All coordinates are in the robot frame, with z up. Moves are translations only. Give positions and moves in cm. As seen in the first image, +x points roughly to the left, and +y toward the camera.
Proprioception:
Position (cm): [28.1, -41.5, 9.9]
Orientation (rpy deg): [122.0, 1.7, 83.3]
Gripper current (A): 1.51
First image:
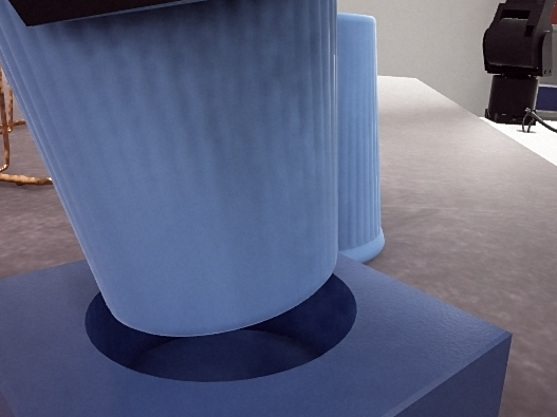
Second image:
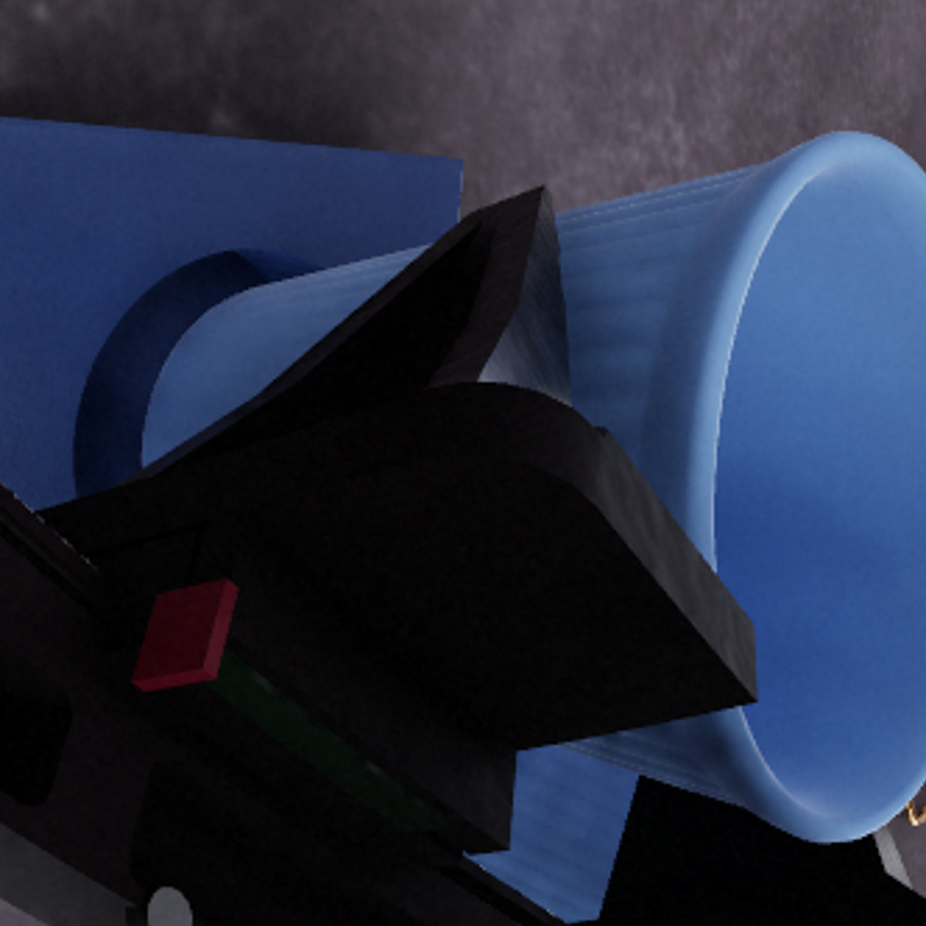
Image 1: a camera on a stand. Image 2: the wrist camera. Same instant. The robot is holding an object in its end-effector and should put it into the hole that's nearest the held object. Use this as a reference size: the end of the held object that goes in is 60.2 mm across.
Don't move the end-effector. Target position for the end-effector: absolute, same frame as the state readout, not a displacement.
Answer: [28.1, -41.5, 9.9]
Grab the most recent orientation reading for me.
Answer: [122.0, 1.7, 83.3]
